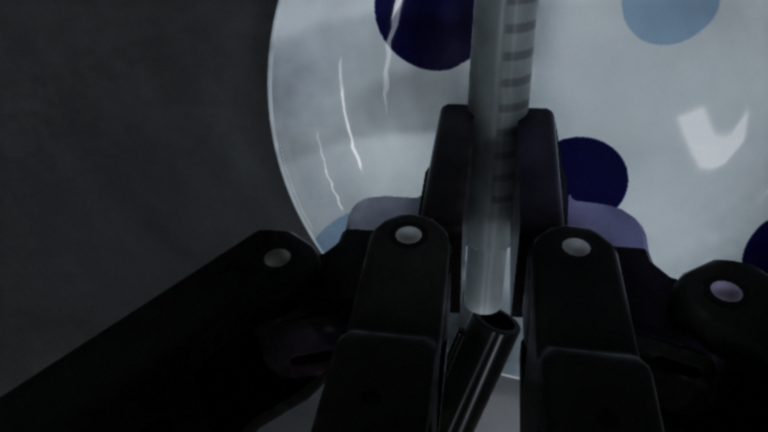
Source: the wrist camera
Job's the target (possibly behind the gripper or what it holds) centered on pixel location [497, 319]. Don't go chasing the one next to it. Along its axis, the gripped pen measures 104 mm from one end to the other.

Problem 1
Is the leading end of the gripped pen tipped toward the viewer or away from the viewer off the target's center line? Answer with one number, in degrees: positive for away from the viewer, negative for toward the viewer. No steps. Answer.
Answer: 15.8
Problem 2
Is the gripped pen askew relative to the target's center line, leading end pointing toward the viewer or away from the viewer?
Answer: Away
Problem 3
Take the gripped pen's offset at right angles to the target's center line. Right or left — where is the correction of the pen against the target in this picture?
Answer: Right
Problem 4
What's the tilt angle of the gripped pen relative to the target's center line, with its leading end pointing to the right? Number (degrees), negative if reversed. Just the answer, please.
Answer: 14.7
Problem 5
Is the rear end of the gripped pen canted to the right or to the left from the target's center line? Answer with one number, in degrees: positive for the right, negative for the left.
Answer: -14.7
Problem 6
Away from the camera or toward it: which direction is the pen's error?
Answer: Toward the camera.
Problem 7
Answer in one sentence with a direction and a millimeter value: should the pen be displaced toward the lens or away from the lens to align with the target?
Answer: It should be displaced 6.8 mm away from the lens.
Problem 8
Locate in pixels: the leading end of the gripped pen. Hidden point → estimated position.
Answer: (482, 302)
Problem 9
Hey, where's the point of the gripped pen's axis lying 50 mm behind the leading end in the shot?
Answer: (498, 96)
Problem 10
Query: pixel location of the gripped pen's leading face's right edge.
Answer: (501, 307)
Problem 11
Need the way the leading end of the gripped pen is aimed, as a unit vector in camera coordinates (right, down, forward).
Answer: [0.02, 0.85, 0.52]
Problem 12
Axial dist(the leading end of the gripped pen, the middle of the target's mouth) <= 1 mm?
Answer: No
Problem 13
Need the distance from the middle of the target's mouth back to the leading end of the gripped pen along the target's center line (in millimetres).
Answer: 5.5 mm
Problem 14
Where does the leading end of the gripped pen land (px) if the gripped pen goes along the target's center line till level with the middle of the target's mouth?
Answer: (474, 322)
